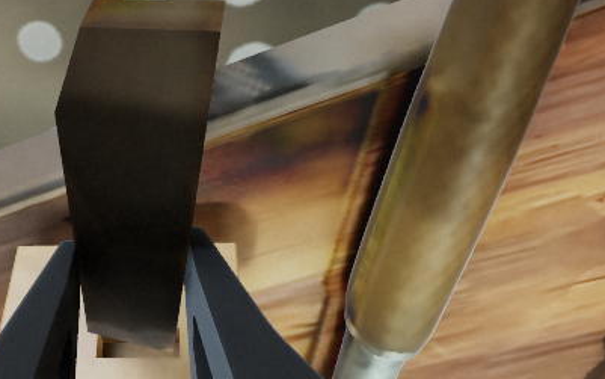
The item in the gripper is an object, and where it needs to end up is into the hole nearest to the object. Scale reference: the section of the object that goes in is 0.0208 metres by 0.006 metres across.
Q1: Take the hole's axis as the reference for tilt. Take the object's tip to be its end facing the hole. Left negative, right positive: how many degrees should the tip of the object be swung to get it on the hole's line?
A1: 5.4°
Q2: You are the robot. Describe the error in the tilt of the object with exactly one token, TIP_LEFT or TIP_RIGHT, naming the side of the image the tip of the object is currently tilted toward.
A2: TIP_LEFT
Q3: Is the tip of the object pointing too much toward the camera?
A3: No
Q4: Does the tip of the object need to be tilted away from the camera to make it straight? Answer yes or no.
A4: no
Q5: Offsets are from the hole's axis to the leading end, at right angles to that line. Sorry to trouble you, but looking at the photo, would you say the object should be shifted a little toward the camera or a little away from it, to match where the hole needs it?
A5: away
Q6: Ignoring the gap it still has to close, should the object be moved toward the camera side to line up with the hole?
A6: No
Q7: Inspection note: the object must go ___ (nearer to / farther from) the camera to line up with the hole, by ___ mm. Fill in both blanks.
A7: Farther from, 3.2 mm
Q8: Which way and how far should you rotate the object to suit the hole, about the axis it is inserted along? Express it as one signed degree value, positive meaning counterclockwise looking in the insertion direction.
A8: +10.4°
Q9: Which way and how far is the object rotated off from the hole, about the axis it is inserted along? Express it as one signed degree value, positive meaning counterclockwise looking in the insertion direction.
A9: -10.4°
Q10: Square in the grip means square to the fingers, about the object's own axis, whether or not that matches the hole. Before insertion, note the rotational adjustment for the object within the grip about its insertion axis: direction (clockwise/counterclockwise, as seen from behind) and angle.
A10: Counterclockwise, 13.2°
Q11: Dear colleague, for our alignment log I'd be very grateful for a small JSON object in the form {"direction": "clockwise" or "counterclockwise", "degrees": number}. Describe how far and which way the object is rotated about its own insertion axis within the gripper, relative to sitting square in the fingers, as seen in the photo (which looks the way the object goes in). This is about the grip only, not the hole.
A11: {"direction": "clockwise", "degrees": 13.2}
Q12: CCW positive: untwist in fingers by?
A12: +13.2°
